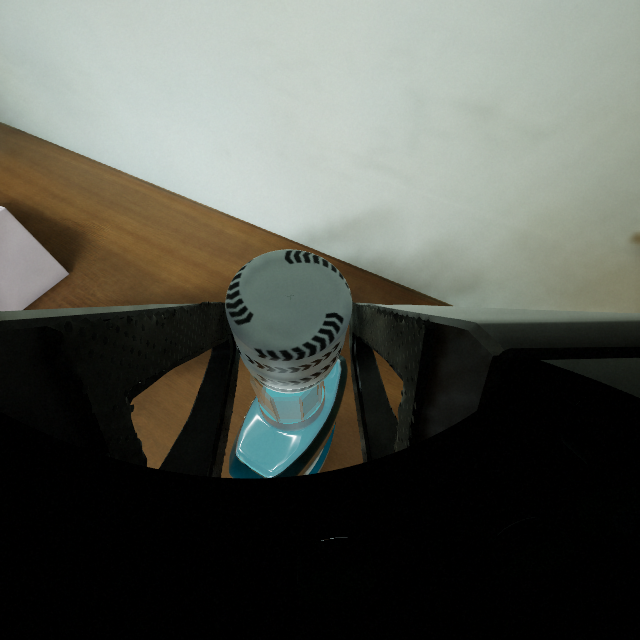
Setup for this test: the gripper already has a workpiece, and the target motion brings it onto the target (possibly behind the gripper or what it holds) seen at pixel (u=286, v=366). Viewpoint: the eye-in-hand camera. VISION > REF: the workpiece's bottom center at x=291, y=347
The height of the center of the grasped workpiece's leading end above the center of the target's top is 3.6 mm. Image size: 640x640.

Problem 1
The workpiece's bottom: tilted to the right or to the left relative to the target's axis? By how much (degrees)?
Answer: 2 degrees left

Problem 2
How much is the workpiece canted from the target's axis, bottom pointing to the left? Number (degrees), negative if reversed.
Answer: 2

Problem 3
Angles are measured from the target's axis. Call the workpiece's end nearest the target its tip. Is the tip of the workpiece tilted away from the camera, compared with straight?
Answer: Yes

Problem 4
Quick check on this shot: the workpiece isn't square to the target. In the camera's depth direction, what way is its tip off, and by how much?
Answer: Away from the camera, 9°

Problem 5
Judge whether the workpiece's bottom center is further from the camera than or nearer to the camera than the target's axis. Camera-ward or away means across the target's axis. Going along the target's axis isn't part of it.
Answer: further

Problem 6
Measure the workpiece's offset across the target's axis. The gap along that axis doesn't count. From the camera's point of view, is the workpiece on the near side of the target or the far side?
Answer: The far side.
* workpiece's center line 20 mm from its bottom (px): x=290, y=321
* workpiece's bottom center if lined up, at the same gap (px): x=286, y=361
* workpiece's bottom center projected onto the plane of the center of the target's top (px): x=291, y=352
